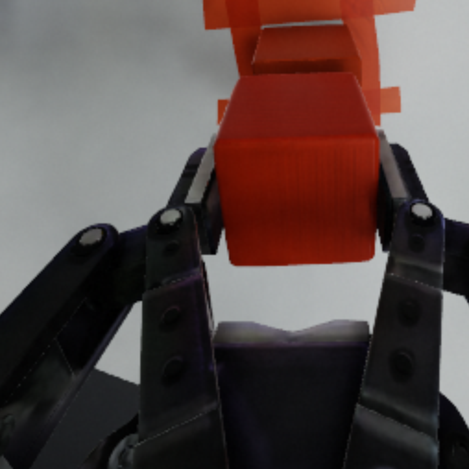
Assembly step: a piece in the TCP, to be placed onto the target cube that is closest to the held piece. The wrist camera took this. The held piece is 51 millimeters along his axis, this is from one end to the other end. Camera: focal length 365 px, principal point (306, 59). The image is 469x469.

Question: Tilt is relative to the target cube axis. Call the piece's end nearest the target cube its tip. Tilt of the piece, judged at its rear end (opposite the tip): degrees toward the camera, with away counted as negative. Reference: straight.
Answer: 3°
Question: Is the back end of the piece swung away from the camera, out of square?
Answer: No
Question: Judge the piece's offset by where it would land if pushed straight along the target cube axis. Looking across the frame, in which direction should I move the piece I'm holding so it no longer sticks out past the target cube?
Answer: To the right.
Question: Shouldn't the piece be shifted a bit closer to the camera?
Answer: Yes
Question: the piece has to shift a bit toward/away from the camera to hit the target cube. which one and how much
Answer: toward, 2 mm
